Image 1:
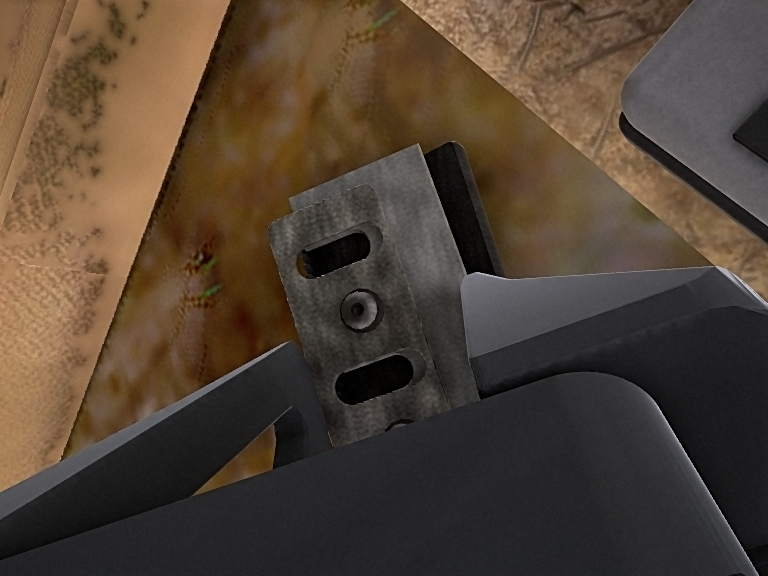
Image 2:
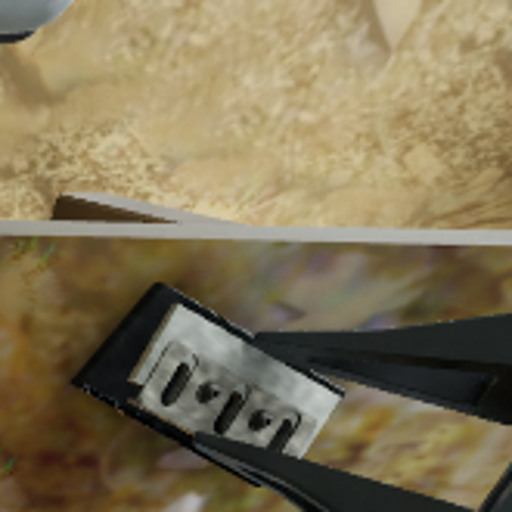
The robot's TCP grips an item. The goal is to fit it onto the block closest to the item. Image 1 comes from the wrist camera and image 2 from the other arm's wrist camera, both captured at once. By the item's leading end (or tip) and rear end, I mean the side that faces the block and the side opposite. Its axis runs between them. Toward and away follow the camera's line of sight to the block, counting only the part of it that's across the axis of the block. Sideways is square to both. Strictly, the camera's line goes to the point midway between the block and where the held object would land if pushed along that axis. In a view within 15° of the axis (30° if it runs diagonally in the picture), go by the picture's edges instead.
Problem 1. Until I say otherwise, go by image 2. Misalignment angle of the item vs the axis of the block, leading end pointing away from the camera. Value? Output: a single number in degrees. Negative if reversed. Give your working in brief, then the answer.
Leading end at [227, 396]
10 mm back along its center line: [253, 399]
If it were straight, that would be at [246, 405]
The difference has a component of 2.3 px away from the camera
At about 2.53 px/mm, that's 2.3 / 2.53 = 0.9 mm
Its rear end leans asin(0.9 / 10) = 5° that way, so its leading end points towards the camera
=> -5

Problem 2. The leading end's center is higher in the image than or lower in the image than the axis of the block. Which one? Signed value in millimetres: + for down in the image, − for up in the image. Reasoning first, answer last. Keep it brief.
Leading end at [227, 396], block at [211, 389]
Gap along the axis ≈ 8.4 mm
Pushed straight on, it lands at [212, 388]
Its miss has a component of 1.6 px up in the image
Scale that way ≈ 3.13 px/mm
Offset = 1.6 / 3.13 = 0.5 mm
=> -0.5

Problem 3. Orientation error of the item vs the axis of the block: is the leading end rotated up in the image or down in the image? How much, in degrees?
16° down

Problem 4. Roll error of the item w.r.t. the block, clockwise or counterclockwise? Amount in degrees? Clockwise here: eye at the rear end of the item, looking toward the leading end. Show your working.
Across its leading end, its midline runs from [200, 440] to [255, 350]
Matched to the block, that would run from [200, 440] to [255, 351]
So it's rolled about 1° counterclockwise
=> 1° counterclockwise

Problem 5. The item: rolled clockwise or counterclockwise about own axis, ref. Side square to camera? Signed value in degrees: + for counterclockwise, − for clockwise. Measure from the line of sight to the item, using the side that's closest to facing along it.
-16
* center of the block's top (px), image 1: [423, 369]
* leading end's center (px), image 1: [405, 369]
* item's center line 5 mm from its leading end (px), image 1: [400, 369]
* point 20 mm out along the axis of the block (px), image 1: [372, 370]
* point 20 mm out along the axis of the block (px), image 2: [248, 408]
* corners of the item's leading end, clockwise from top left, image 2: [171, 303], [333, 395], [278, 481], [117, 396]
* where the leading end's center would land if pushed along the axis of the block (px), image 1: [425, 368]
